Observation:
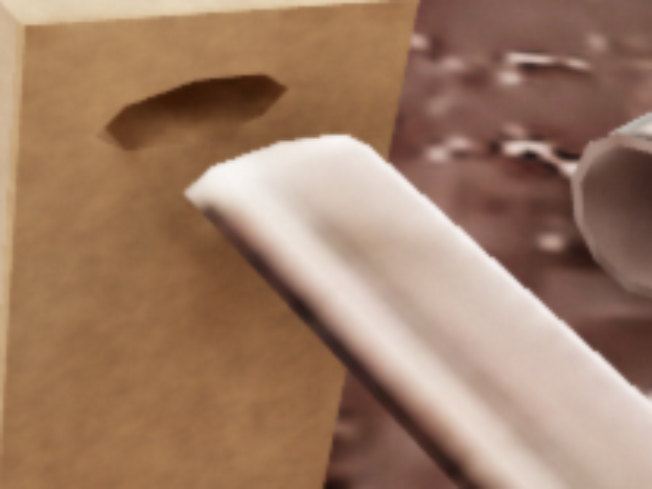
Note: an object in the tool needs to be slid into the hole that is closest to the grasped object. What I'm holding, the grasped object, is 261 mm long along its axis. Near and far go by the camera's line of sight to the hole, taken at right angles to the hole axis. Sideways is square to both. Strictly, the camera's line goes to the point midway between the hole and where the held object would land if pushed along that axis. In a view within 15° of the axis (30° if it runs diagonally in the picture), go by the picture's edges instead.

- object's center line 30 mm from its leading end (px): [536, 420]

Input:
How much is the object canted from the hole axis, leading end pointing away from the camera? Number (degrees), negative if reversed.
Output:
1

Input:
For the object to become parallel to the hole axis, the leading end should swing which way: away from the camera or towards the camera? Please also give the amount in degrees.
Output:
towards, 1°
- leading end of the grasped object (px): [279, 168]
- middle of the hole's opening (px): [195, 111]

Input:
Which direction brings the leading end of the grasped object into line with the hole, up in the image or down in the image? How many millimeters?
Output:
down, 1.3 mm

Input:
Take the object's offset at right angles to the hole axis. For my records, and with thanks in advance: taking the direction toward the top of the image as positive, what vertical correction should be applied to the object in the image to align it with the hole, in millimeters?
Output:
-1.3 mm
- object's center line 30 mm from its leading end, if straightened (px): [540, 422]
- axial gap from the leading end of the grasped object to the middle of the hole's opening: 10.3 mm
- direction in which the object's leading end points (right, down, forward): [-0.65, -0.53, 0.54]
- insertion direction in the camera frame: [-0.66, -0.53, 0.53]
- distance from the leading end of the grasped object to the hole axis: 1.3 mm
